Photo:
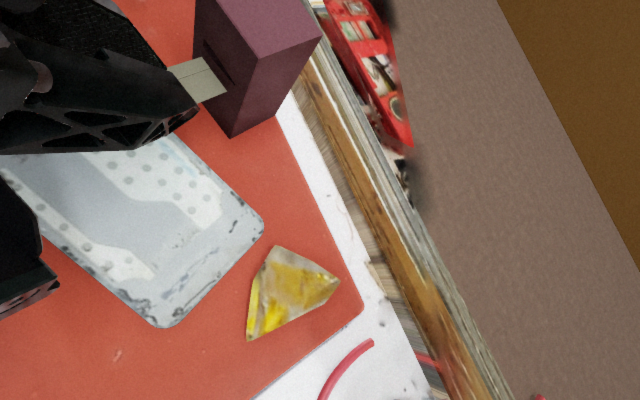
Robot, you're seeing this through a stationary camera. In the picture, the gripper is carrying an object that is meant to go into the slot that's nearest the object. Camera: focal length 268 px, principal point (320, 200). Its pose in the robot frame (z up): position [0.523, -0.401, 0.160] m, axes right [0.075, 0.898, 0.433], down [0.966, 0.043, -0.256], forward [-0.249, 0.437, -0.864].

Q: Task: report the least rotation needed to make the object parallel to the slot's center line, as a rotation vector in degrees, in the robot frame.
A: [1, 1, 0]

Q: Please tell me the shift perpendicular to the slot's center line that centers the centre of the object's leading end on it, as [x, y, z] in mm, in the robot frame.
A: [0.4, 0.3, 7.1]

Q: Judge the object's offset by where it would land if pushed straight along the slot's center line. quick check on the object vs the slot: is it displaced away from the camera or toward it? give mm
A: away from the camera, 6.3 mm

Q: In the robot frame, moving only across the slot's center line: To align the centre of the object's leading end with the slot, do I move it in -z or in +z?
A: +z

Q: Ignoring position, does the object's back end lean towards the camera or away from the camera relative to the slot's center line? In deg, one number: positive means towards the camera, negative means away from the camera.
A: 0.8
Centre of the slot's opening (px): (219, 64)
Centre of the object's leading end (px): (214, 74)
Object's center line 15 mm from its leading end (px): (186, 84)
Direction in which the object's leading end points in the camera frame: [0.66, -0.55, 0.51]
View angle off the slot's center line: 63.4°
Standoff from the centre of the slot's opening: 1.5 mm
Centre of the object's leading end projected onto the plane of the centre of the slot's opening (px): (217, 73)
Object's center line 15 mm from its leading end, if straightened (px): (186, 85)
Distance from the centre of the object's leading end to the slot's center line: 7.2 mm
